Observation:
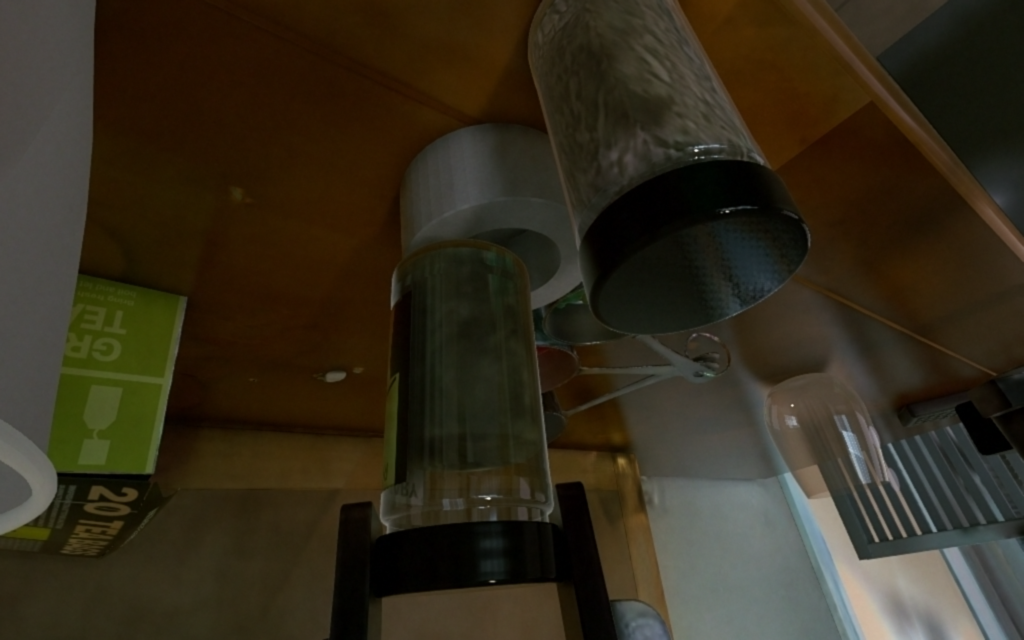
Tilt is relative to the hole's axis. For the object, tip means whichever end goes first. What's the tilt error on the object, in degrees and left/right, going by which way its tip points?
4° right
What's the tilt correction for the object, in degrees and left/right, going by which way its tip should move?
4° left
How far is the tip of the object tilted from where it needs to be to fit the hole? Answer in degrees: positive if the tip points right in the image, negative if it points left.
+4°
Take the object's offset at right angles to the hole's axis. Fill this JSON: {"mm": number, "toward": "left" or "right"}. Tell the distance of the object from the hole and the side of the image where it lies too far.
{"mm": 14.3, "toward": "left"}
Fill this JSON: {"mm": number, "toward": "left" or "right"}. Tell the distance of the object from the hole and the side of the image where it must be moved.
{"mm": 14.3, "toward": "right"}
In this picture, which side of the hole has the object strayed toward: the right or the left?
It has strayed toward the left.
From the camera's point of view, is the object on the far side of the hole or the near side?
The near side
